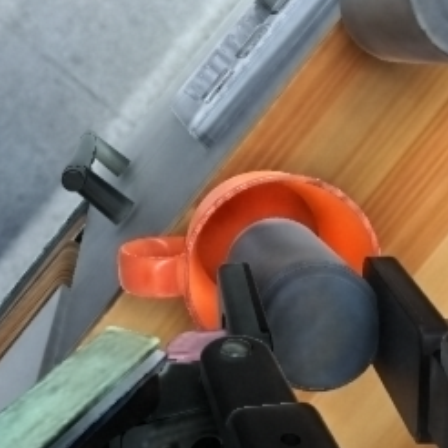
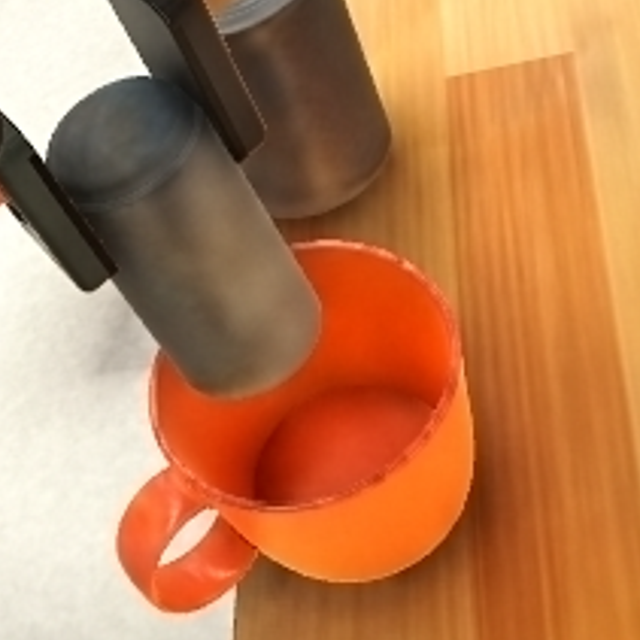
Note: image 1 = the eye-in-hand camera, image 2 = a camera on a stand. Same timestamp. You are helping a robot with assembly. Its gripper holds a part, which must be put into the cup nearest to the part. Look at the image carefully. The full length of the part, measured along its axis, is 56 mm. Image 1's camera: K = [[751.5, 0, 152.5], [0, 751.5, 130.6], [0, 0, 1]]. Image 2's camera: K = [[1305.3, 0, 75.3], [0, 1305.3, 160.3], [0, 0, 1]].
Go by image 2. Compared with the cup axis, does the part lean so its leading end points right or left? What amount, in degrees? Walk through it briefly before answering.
Leading end at (248, 334)
50 mm back along its center line: (125, 150)
If it were straight, that would be at (145, 148)
The difference has a component of 18.8 px left
At about 6.43 px/mm, that's 18.8 / 6.43 = 2.9 mm
Its tail end leans asin(2.9 / 50) = 3° that way, so its leading end points right
Final answer: Right, 3 deg
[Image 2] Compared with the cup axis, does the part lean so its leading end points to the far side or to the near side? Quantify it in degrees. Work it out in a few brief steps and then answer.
Leading end at (248, 334)
50 mm back along its center line: (125, 150)
If it were straight, that would be at (145, 148)
The difference has a component of 8.8 px to the far side
At about 4.15 px/mm, that's 8.8 / 4.15 = 2.1 mm
Its tail end leans asin(2.1 / 50) = 2° that way, so its leading end points to the near side
Final answer: Near side, 2 deg
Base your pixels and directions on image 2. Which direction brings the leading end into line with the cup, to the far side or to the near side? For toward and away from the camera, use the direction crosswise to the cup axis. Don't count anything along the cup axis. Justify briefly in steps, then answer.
Image 2: leading end at (248, 334), cup at (296, 365)
Image 1: leading end at (276, 268), cup at (282, 274)
Let g be the gap along the axis, d the offset away from image 2's camera, and s the offset to the right in image 2
s ≈ -4.9 mm
In image 2 it looks 8.5 mm out along the axis: 0.62 g + 0.78 d + 0.01 s = 8.5
In image 1 it looks -2.3 mm out along the axis: 0.36 g - 0.61 d + 0.71 s = -2.3
Solving: g = 9.3 mm, d = 3.6 mm
Final answer: Near side
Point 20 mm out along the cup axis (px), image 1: (299, 296)
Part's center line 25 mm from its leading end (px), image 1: (292, 292)
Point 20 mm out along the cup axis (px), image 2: (262, 299)
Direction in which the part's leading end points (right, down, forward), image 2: [0.46, 0.66, 0.60]
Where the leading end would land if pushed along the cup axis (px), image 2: (264, 364)
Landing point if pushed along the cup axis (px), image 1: (269, 258)
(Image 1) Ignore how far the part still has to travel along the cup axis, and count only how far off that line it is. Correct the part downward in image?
Yes
